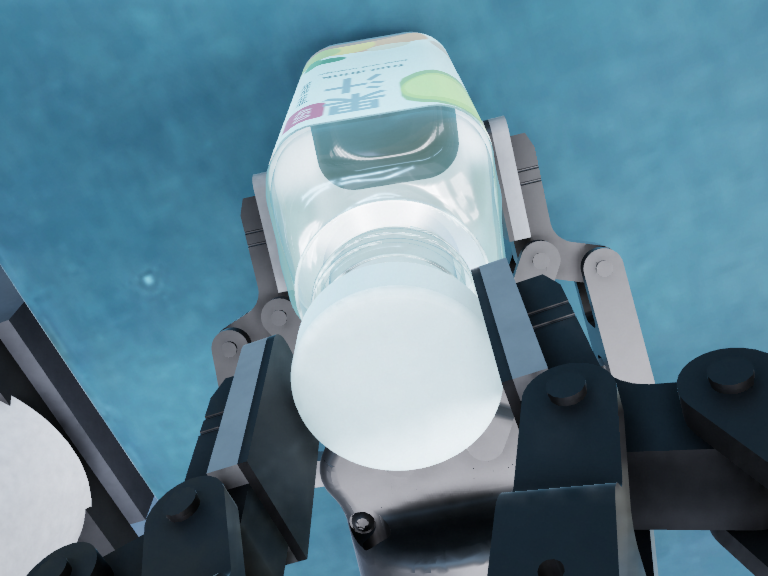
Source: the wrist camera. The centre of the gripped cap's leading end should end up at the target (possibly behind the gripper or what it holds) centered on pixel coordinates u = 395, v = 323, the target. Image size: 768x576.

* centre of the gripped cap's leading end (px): [396, 354]
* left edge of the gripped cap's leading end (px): [296, 359]
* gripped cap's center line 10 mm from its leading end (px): [396, 381]
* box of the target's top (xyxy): [317, 253, 472, 387]
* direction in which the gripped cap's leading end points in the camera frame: [0.01, -0.41, 0.91]
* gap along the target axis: 11.4 mm
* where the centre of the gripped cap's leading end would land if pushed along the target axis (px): [395, 324]
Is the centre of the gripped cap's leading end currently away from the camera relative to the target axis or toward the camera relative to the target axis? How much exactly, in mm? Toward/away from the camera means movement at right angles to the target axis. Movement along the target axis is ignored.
away, 0.2 mm
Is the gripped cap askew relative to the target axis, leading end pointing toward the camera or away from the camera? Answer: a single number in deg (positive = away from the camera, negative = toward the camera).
+4
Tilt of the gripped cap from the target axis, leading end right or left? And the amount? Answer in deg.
right, 1 deg
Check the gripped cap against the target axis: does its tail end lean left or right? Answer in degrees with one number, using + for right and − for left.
-1
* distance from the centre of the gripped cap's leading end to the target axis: 0.2 mm
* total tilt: 4 deg
